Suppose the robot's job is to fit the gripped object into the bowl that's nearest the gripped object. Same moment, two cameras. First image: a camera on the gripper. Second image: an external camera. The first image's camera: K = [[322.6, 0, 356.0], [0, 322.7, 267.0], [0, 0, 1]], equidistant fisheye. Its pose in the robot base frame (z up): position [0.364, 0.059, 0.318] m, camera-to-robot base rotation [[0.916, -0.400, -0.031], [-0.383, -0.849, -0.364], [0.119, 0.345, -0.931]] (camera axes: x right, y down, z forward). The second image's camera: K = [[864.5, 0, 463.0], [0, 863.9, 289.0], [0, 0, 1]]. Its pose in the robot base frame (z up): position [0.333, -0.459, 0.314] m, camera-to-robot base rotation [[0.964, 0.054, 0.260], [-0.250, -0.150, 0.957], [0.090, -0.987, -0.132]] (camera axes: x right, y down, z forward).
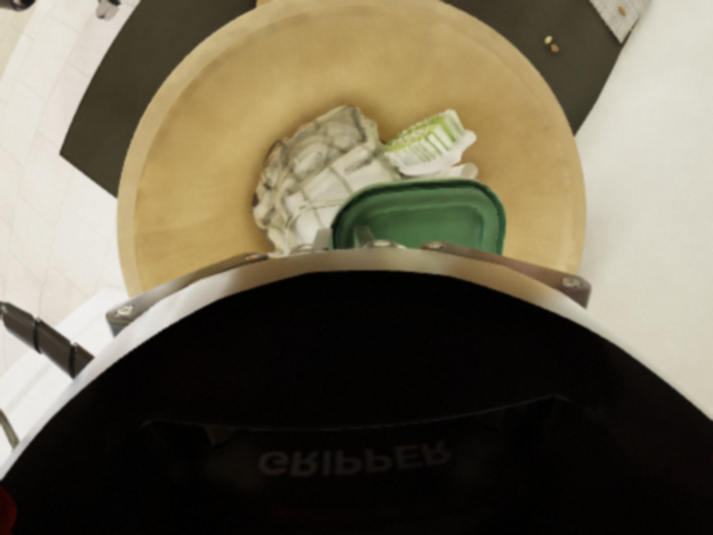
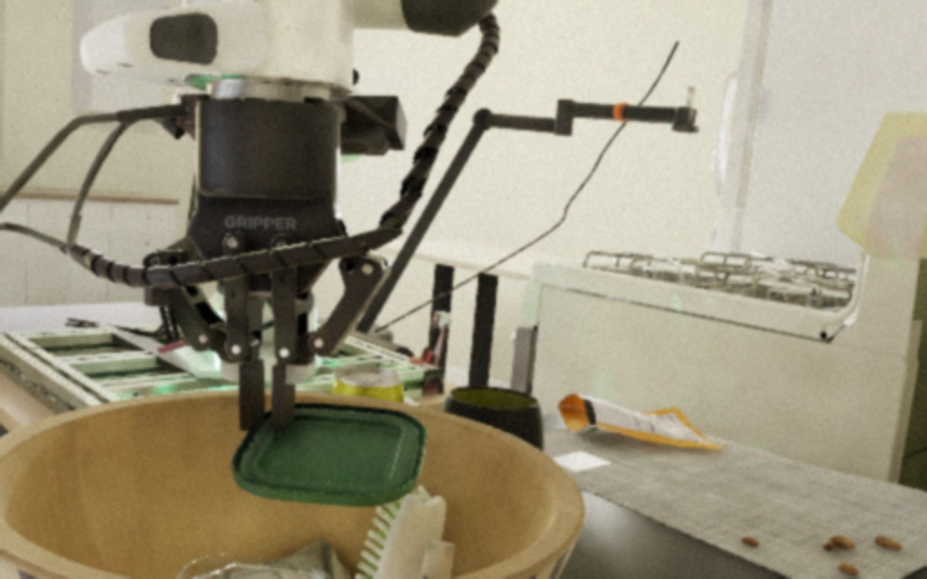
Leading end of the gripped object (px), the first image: [419, 263]
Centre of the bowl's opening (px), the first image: [381, 258]
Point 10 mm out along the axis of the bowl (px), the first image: [384, 264]
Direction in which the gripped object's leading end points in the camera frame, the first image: [-0.12, -0.51, 0.85]
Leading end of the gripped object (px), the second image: [333, 455]
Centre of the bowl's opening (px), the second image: [297, 466]
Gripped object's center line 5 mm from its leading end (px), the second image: [333, 447]
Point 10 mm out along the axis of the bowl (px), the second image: [298, 448]
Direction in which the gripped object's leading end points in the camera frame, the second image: [-0.06, 0.95, 0.31]
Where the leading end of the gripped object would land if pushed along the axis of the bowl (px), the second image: [332, 472]
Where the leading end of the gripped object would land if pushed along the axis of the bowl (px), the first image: [414, 258]
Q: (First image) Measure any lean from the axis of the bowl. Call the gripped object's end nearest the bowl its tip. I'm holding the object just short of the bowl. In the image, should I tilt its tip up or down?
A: Down
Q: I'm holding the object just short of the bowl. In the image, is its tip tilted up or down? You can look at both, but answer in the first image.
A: Up
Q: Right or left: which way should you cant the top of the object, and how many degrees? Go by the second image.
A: Right, 3 degrees
